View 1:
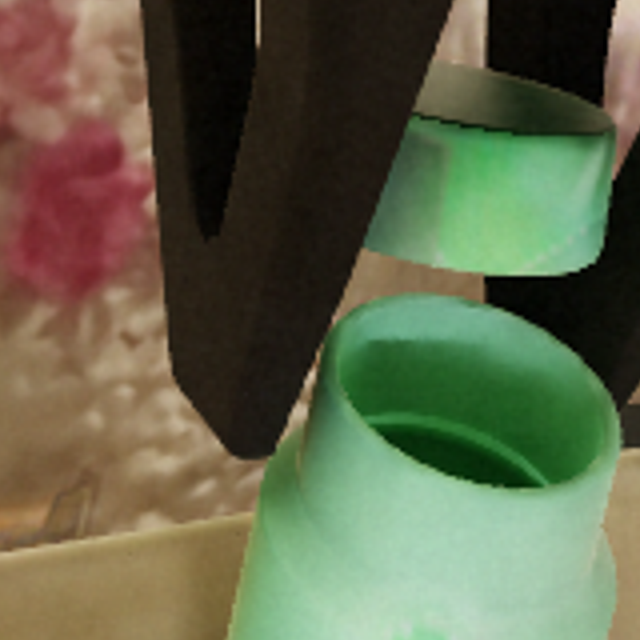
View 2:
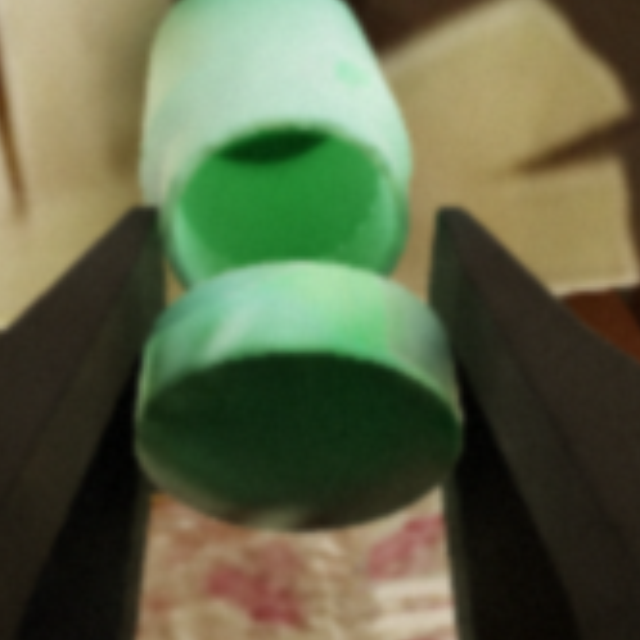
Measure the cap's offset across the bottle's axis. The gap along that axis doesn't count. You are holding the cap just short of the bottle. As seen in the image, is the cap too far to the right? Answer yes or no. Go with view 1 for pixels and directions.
No
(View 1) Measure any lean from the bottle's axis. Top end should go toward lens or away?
toward
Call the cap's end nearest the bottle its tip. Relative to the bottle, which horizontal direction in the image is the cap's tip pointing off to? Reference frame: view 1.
Right
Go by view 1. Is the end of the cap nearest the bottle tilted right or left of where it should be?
right
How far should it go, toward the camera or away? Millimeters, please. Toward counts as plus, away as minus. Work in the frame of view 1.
+8.1 mm
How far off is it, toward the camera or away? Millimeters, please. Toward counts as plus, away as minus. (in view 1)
-8.1 mm
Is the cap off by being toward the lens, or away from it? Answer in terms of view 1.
Away from the lens, 8.1 mm.
